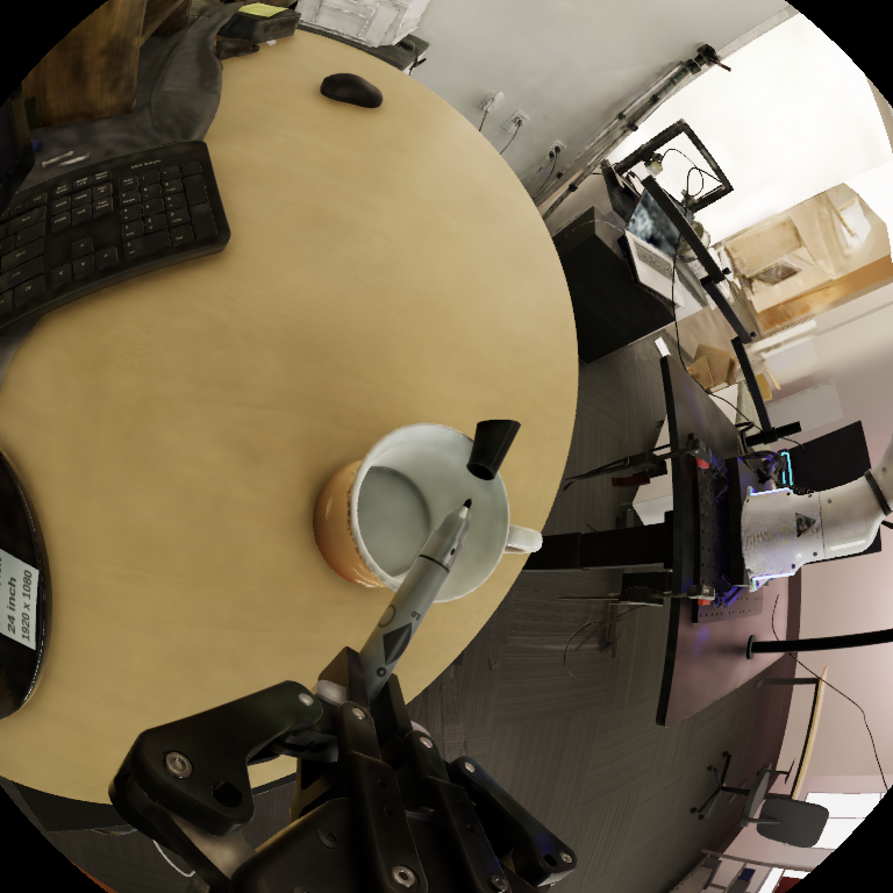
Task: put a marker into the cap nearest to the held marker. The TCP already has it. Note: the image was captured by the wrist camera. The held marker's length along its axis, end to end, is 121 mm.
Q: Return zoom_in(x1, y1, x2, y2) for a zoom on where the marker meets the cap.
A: zoom_in(440, 390, 590, 540)
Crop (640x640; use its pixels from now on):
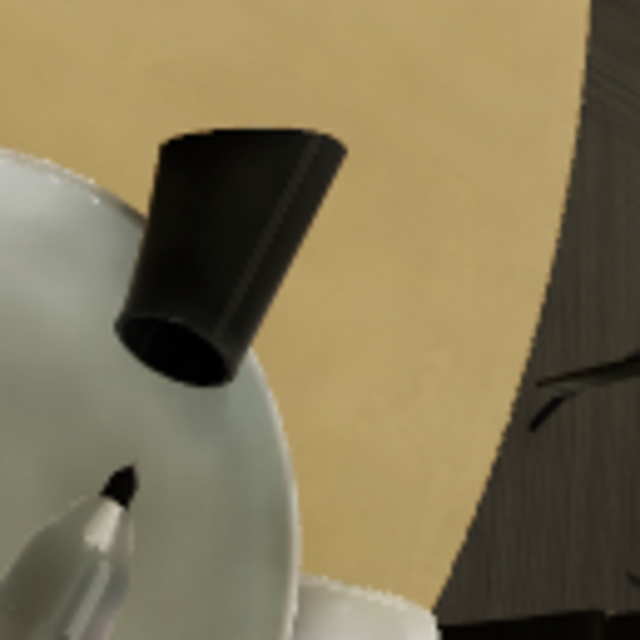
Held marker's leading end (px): (136, 460)
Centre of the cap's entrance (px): (174, 350)
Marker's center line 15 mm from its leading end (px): (73, 572)
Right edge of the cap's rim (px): (226, 376)
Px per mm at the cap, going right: 8.2
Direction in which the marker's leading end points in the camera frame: [0.47, -0.73, 0.51]
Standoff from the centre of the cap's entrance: 21.0 mm
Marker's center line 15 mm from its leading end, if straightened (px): (77, 576)
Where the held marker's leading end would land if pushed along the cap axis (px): (211, 309)
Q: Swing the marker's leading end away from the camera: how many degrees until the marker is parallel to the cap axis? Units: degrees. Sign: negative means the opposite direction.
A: -2
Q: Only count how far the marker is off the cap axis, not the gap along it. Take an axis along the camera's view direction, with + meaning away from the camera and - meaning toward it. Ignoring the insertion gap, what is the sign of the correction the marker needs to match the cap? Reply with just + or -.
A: +
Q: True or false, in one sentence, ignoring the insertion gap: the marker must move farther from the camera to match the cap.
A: True, it must move farther from the camera.
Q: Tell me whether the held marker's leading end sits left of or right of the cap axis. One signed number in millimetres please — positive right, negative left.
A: 1.7
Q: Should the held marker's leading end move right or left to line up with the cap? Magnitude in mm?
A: 1.7 mm left
